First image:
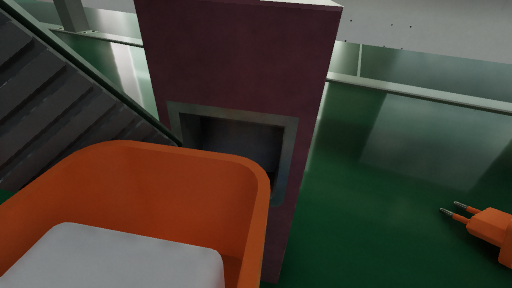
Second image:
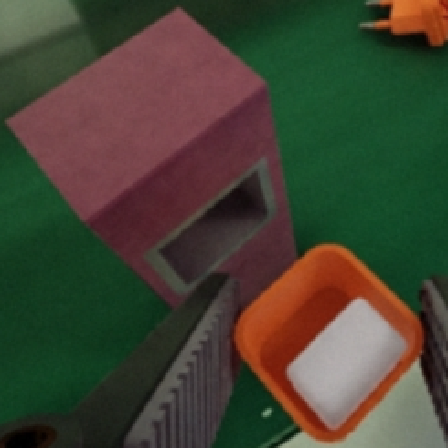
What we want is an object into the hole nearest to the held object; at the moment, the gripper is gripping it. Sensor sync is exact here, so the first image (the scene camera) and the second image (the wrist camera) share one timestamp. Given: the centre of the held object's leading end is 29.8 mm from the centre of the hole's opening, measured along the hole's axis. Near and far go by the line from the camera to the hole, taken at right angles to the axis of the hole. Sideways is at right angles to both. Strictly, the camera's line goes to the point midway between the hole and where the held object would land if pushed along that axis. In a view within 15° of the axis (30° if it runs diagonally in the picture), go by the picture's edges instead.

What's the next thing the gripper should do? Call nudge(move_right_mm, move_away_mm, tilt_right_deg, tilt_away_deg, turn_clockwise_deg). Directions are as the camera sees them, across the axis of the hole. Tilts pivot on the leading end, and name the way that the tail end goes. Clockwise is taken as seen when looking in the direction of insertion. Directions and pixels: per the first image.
nudge(4.4, 10.0, 0, 0, 1)
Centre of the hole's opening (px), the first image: (231, 160)
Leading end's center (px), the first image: (192, 207)
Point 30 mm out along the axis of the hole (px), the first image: (199, 238)
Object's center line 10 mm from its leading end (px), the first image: (170, 250)
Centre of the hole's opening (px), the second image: (220, 231)
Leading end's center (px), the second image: (283, 297)
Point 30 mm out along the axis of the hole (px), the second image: (289, 306)
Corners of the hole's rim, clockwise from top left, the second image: (157, 251), (256, 169), (269, 216), (187, 287)
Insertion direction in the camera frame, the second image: [-0.68, -0.60, 0.41]
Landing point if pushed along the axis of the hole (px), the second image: (210, 219)
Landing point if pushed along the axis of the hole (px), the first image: (228, 134)

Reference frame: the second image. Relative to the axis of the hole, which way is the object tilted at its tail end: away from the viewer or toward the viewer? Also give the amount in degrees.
0°

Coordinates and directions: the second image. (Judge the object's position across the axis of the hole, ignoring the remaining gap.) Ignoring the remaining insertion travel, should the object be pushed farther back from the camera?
Yes.

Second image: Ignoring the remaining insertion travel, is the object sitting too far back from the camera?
No.
